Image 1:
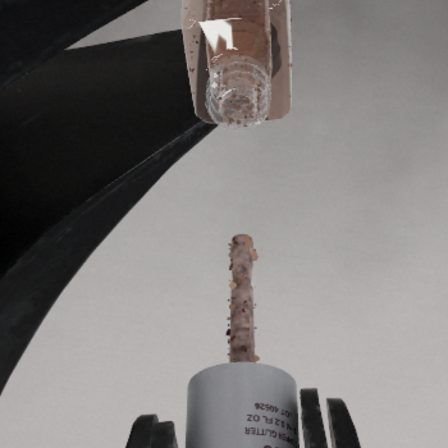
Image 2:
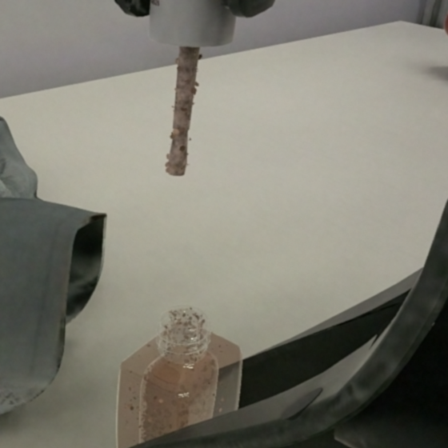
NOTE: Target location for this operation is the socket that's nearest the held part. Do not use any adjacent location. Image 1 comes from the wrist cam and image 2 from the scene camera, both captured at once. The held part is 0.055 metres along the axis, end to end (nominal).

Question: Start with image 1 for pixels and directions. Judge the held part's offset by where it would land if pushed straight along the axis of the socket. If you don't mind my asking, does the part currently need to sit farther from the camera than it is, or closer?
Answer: farther
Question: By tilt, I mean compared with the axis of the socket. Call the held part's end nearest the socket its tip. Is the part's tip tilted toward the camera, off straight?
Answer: Yes.
